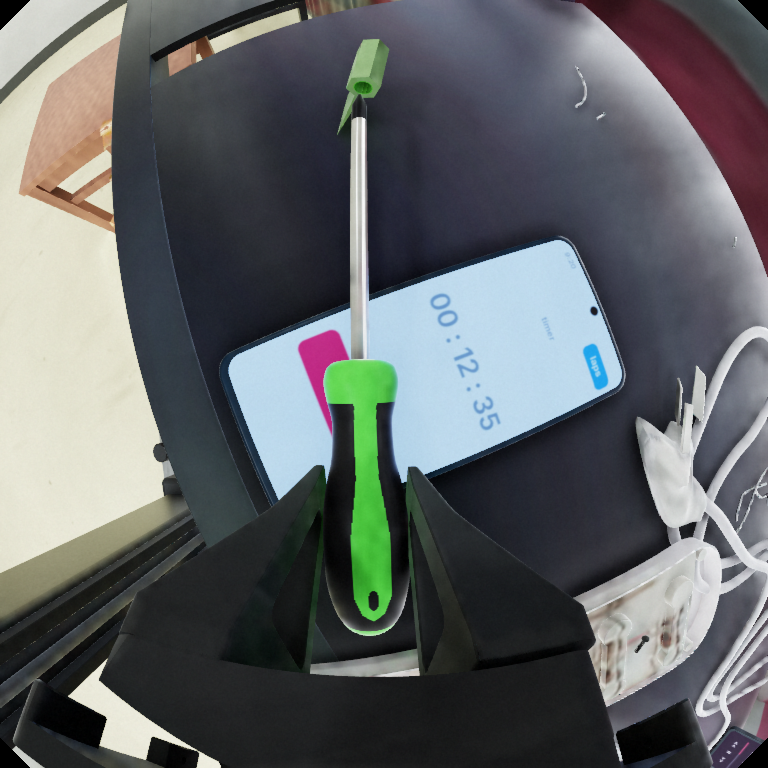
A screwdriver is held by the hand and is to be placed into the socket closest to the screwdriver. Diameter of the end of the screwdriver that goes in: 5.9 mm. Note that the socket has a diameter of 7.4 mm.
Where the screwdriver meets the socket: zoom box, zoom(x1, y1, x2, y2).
zoom(290, 40, 390, 140)
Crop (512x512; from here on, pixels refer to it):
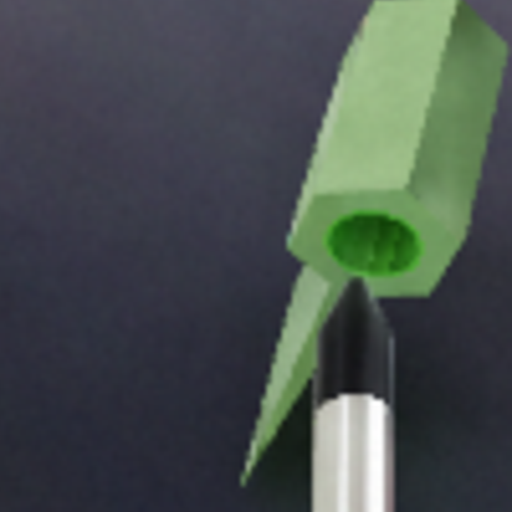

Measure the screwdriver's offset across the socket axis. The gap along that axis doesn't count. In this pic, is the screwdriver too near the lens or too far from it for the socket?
Too near

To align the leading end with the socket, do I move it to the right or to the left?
right

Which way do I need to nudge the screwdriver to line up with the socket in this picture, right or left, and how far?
Right, 1 mm

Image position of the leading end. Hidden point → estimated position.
[355, 282]

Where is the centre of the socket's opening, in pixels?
[373, 244]

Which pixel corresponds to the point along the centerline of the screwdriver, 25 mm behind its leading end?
[352, 506]

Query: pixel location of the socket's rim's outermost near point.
[381, 214]

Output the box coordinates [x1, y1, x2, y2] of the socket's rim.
[329, 213, 418, 274]

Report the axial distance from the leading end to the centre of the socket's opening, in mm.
8 mm

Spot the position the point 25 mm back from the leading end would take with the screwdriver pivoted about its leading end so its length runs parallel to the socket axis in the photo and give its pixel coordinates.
[301, 503]

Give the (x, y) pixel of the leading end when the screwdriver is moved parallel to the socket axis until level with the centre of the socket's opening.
[370, 225]
